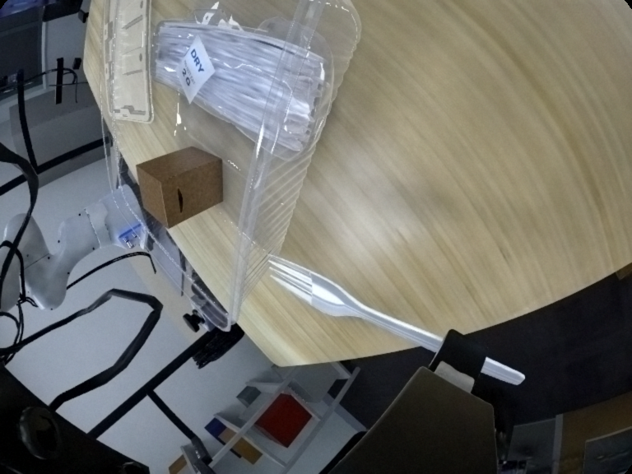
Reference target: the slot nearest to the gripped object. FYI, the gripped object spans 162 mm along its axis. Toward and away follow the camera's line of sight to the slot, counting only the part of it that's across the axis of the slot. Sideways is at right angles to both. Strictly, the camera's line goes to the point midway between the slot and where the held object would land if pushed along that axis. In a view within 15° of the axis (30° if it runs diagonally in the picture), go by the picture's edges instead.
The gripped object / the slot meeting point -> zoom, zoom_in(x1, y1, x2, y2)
zoom_in(110, 50, 470, 410)
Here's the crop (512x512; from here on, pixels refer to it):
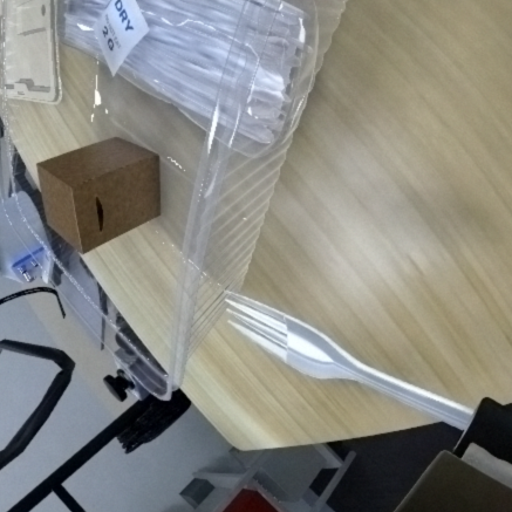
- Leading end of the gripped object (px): (225, 305)
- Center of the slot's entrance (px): (100, 213)
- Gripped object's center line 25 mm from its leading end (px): (267, 327)
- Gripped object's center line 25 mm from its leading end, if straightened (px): (269, 332)
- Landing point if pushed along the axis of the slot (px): (82, 208)
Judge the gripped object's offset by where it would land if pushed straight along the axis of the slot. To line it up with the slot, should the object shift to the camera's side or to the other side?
the other side
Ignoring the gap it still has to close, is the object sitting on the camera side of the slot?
Yes
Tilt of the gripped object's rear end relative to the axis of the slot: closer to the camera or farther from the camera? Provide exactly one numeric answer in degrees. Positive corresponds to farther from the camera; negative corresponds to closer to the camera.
-11
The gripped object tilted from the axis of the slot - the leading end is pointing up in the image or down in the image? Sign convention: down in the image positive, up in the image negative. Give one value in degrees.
3
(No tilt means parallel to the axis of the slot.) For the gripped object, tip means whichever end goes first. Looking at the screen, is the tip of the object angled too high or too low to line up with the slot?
Too low
